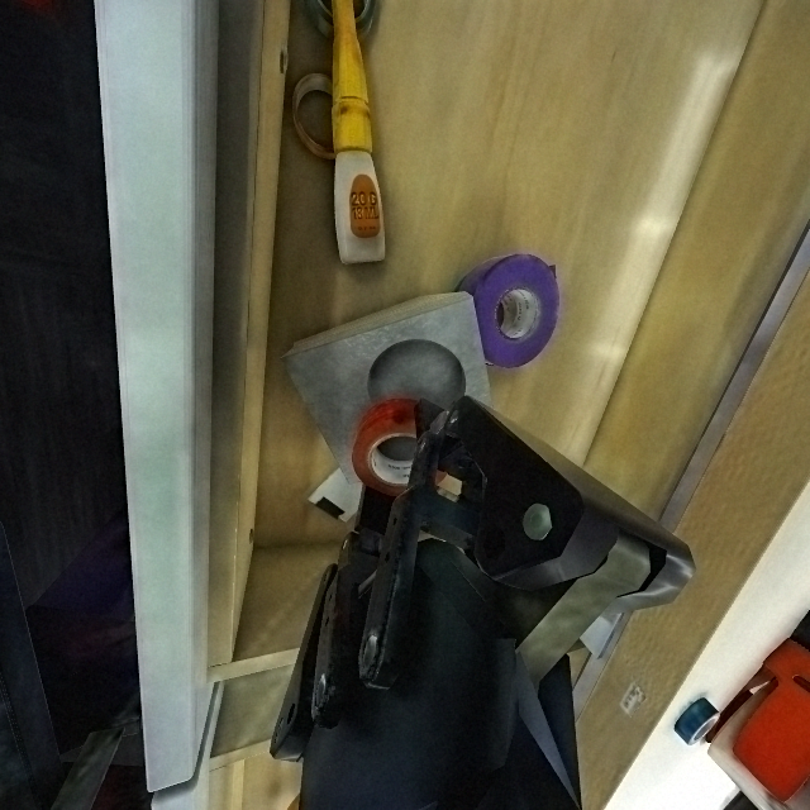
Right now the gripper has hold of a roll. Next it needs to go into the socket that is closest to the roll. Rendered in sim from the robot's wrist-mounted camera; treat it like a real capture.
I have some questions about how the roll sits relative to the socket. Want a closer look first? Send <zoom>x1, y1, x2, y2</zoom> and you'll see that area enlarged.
<zoom>310, 230, 610, 530</zoom>
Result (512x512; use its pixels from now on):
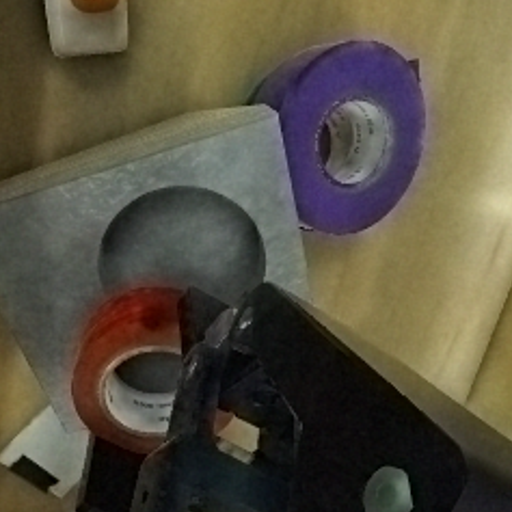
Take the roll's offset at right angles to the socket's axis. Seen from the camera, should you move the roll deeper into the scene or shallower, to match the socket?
Shallower
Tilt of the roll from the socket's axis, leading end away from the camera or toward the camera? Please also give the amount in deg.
1° toward
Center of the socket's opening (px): [180, 270]
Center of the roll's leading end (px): [157, 355]
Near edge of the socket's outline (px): [181, 185]
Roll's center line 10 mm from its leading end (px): [156, 374]
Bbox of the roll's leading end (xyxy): [79, 285, 235, 415]
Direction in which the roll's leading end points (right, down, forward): [0.00, -0.49, 0.87]
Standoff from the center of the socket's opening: 5.1 mm
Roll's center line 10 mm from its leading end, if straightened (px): [156, 373]
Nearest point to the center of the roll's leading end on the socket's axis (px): [181, 277]
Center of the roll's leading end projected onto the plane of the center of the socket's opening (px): [157, 347]
